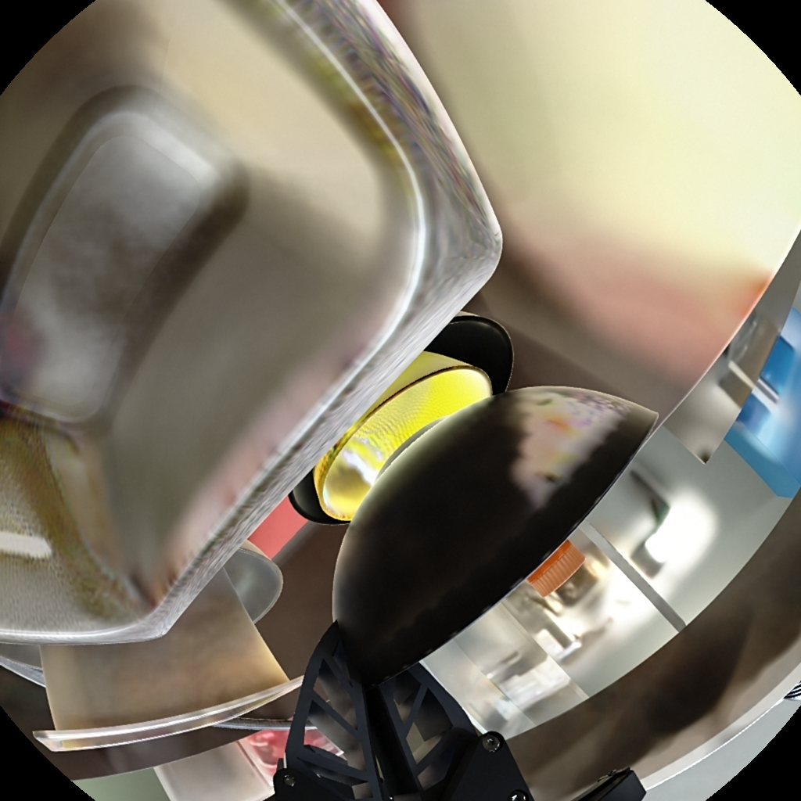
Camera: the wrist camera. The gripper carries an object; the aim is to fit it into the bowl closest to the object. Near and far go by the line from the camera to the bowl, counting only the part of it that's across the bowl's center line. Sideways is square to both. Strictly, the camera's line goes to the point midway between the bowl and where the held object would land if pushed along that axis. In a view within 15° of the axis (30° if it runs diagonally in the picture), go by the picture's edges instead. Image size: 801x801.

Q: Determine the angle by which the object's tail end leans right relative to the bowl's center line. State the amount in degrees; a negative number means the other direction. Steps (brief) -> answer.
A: Leading end at (422, 463)
50 mm back along its center line: (490, 535)
If it were straight, that would be at (489, 537)
The difference has a component of 2.4 px right
At about 2.2 px/mm, that's 2.4 / 2.2 = 1.1 mm
Its tail end leans asin(1.1 / 50) = 1° that way, so its leading end points left
Final answer: 1
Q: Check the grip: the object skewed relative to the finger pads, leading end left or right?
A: Left
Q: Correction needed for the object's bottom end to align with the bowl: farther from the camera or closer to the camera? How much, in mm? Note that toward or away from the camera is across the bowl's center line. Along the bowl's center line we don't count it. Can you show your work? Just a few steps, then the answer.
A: Leading end at (422, 463), bowl at (413, 452)
Gap along the axis ≈ 10.5 mm
Pushed straight in, it lands at (410, 449)
Its miss has a component of 4.5 px closer to the camera
Scale that way ≈ 0.81 px/mm
Offset = 4.5 / 0.81 = 5.6 mm
Final answer: Farther, 5.6 mm
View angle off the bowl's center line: 65°
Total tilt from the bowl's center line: 1°
